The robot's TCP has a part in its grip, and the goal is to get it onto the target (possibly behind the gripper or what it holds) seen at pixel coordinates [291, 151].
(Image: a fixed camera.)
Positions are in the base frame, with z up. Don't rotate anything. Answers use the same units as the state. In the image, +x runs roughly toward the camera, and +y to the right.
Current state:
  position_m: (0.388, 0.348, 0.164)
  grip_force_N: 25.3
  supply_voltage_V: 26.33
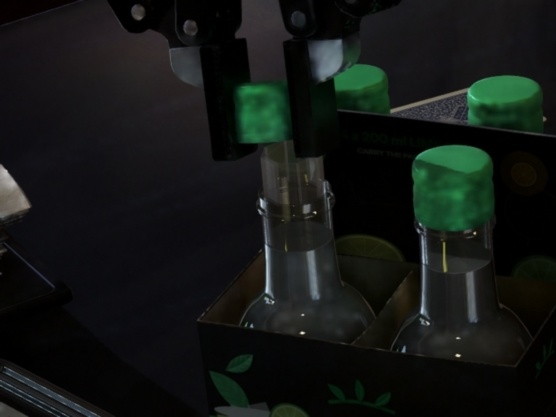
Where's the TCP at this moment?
(0.388, 0.348, 0.164)
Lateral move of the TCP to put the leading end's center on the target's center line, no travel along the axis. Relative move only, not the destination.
(0.001, 0.004, 0.000)
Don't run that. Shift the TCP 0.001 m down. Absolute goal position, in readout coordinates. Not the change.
(0.388, 0.348, 0.163)
